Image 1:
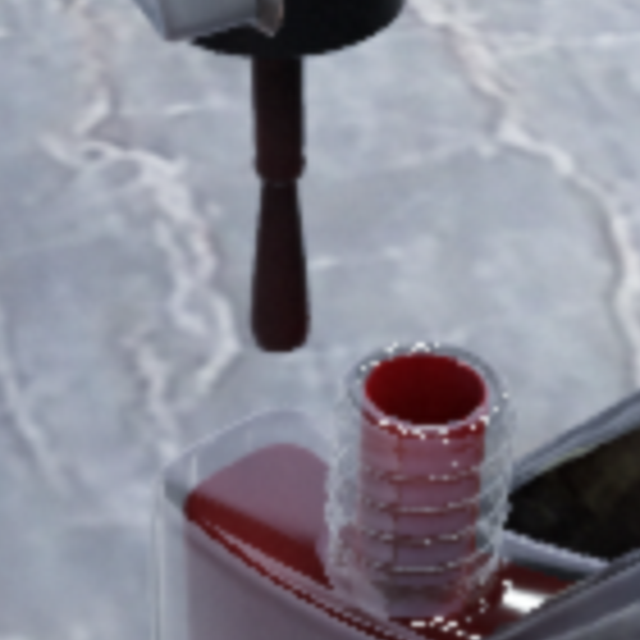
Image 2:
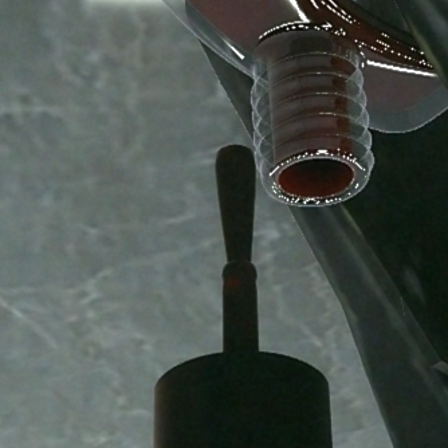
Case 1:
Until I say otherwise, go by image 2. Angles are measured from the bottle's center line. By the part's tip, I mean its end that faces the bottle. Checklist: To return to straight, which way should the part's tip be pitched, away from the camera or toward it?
The tip should be pitched 2° toward the camera.
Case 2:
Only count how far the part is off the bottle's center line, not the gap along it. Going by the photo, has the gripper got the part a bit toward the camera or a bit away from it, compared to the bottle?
A bit toward the camera, 6.4 mm.
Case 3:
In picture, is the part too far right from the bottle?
No
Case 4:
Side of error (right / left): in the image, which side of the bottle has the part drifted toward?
Left
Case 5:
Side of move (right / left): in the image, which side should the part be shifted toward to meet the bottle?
Right
